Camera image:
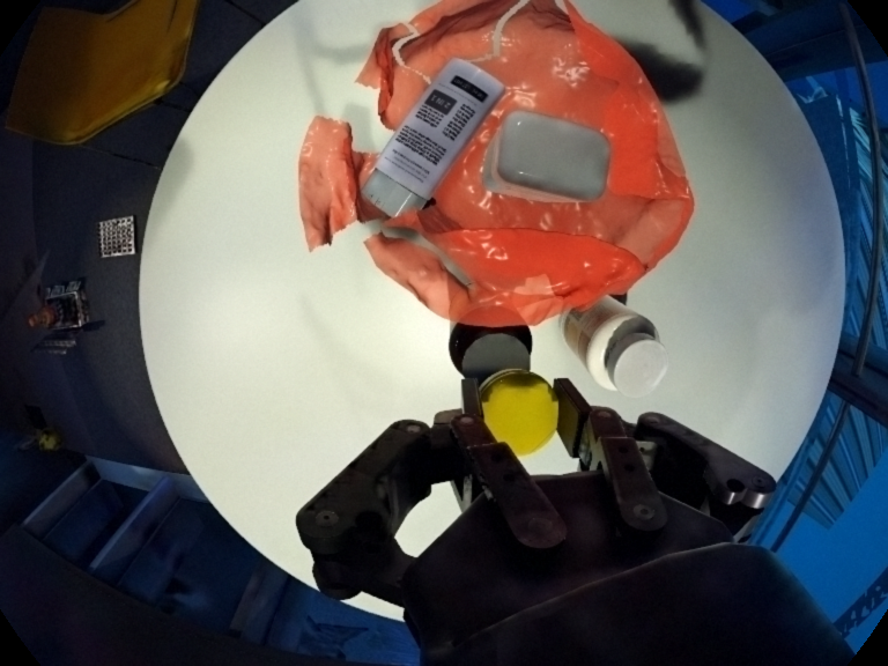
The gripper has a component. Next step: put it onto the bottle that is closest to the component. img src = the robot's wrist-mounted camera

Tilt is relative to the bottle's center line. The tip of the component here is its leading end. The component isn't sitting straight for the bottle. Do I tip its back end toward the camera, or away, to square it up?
Away

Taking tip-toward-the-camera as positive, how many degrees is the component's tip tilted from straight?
-18 degrees

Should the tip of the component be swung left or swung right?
It should be swung right.

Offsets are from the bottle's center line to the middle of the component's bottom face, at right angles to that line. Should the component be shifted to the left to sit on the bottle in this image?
Yes

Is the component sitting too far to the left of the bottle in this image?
No

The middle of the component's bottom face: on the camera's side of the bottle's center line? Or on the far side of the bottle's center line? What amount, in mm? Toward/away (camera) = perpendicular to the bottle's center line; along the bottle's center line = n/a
15.4 mm to the far side

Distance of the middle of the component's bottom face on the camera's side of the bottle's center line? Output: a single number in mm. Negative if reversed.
-15.4

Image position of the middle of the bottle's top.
x=496, y=366

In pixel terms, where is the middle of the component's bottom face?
x=512, y=409

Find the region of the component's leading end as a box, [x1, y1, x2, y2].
[472, 368, 551, 447]

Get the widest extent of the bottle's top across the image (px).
70

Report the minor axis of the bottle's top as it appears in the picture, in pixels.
62

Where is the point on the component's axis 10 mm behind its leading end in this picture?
x=516, y=413

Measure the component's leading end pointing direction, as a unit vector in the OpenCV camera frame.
[0.00, 0.00, 1.00]

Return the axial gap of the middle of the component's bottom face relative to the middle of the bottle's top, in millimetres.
19.3

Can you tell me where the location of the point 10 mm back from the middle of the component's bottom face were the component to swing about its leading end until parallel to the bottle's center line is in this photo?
x=516, y=420

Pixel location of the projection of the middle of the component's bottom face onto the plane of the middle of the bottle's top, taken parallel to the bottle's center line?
x=507, y=390

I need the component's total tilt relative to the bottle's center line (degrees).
19
